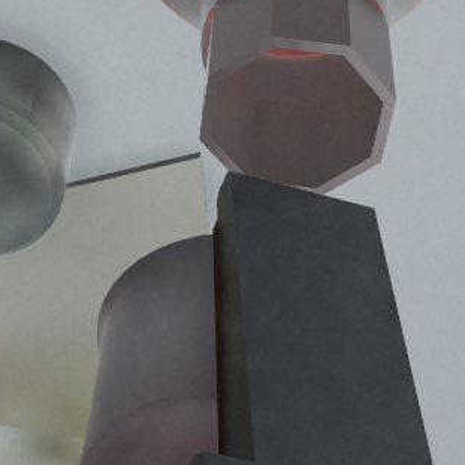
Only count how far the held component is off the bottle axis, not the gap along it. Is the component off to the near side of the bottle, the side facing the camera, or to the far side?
far
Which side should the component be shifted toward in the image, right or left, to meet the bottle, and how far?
Right, 5.5 mm
